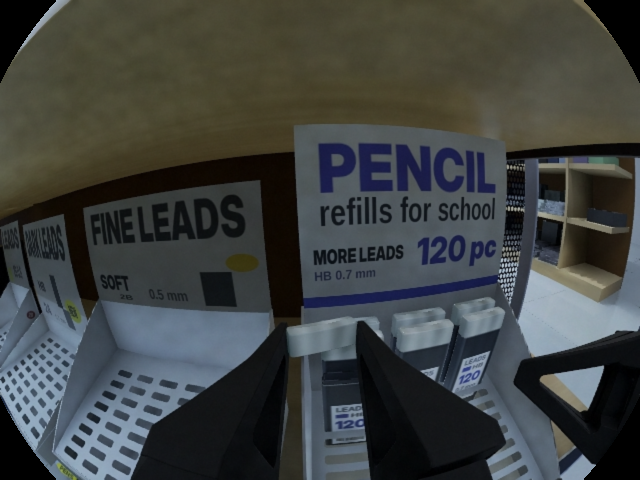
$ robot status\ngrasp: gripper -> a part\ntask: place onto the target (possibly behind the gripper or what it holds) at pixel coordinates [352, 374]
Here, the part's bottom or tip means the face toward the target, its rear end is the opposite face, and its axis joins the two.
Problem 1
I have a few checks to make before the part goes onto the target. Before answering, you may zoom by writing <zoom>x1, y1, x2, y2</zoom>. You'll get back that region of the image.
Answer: <zoom>240, 260, 410, 430</zoom>
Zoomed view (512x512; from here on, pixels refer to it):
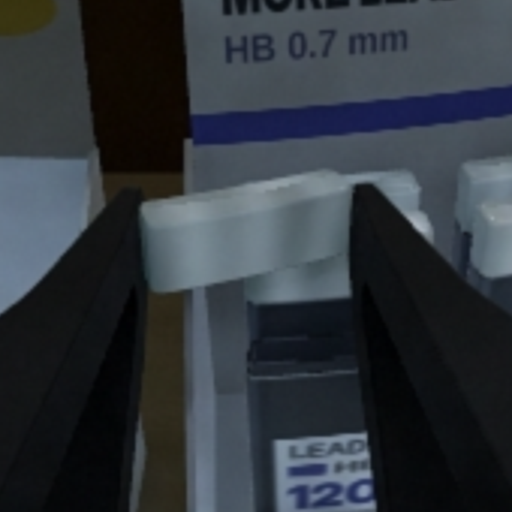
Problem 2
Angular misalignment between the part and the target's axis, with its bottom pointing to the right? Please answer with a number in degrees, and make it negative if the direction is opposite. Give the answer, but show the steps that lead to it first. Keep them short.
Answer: Bottom at [248, 262]
10 mm back along its center line: [247, 207]
If it were straight, that would be at [246, 209]
The difference has a component of 0.5 px to the right
At about 6.78 px/mm, that's 0.5 / 6.78 = 0.1 mm
Its rear end leans asin(0.1 / 10) = 1° that way, so its bottom points to the left
=> -1
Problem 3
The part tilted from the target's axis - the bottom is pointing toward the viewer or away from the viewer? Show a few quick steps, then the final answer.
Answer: Bottom at [248, 262]
10 mm back along its center line: [247, 207]
If it were straight, that would be at [246, 209]
The difference has a component of 2.8 px away from the viewer
At about 3.67 px/mm, that's 2.8 / 3.67 = 0.8 mm
Its rear end leans asin(0.8 / 10) = 5° that way, so its bottom points toward the viewer
=> toward
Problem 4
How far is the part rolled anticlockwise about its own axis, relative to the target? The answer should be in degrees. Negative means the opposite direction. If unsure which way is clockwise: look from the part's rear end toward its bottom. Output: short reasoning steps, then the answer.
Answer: Across its bottom, its midline runs from [146, 282] to [342, 241]
Matched to the target, that would run from [144, 264] to [352, 257]
So it's rolled about 18° anticlockwise
=> 18
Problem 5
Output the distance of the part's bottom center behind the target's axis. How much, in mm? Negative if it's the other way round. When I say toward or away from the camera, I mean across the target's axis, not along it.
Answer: -1.0
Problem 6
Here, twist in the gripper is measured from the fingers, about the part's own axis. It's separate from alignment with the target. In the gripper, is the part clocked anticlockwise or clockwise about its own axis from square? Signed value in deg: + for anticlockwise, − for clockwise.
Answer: 20
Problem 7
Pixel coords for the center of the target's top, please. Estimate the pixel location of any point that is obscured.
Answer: [339, 346]
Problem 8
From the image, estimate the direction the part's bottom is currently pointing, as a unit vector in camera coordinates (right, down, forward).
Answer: [0.02, 0.99, 0.14]
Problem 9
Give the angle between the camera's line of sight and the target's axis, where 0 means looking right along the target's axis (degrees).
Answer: 46
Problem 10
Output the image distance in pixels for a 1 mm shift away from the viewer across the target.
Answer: 4.0
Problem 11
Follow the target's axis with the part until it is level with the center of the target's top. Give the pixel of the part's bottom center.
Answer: [252, 350]
